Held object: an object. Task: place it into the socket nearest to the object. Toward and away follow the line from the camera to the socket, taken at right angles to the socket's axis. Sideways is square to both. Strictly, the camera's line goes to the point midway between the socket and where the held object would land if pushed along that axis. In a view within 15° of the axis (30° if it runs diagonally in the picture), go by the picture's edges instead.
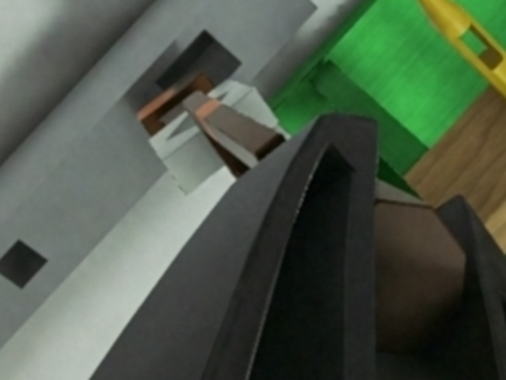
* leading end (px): (175, 106)
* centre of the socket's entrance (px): (192, 79)
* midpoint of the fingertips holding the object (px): (389, 178)
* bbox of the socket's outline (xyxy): [141, 28, 242, 129]
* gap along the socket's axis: 7 mm
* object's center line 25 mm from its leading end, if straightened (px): (194, 150)
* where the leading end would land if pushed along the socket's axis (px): (171, 96)
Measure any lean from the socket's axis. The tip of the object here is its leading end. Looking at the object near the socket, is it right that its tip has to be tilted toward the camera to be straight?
Yes
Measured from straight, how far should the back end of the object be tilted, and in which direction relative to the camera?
17°, away from the camera
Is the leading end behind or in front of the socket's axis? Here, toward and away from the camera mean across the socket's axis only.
behind
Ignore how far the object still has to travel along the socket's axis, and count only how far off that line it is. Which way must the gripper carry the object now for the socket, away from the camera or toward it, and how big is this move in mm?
Toward the camera, 2 mm.
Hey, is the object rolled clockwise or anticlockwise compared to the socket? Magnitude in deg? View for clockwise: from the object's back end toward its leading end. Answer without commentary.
13 deg clockwise
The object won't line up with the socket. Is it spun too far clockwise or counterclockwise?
It's spun 13° too far clockwise.
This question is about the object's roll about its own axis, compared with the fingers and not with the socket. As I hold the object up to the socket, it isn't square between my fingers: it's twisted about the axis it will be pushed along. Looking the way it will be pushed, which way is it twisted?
Clockwise
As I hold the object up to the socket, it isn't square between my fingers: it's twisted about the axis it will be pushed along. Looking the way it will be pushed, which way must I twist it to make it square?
Counterclockwise
